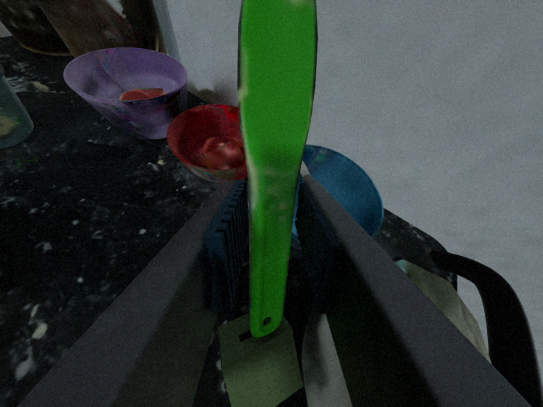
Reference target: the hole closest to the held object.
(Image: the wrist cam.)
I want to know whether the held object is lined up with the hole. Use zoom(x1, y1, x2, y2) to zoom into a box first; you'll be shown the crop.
zoom(150, 217, 340, 407)
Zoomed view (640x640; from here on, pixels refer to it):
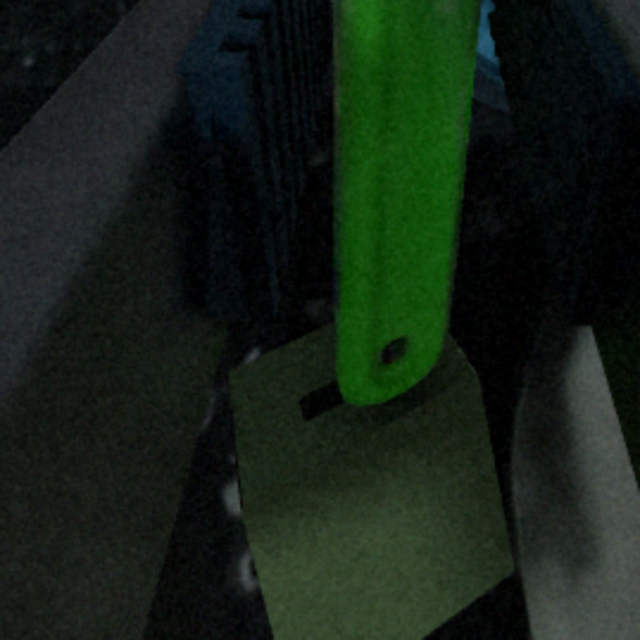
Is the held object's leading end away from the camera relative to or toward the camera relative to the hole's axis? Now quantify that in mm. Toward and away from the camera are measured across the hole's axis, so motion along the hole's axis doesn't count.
Toward, 7 mm
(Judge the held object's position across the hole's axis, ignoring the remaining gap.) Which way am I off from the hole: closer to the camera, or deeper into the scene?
Closer to the camera.
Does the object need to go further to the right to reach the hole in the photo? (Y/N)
N
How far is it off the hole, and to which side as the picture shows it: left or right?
5 mm to the right
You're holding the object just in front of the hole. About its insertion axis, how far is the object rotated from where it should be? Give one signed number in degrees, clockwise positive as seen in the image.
-3°
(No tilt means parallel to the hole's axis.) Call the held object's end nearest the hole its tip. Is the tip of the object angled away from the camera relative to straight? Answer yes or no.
yes
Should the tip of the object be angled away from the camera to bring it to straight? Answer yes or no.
no
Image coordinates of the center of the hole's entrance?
(360, 379)
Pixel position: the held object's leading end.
(391, 389)
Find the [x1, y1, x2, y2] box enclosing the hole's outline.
[298, 341, 421, 423]
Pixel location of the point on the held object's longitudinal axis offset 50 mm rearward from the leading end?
(404, 149)
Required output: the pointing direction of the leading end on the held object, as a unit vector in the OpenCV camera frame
[-0.05, 0.94, 0.33]
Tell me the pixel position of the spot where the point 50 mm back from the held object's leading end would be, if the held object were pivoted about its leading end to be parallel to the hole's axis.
(334, 118)
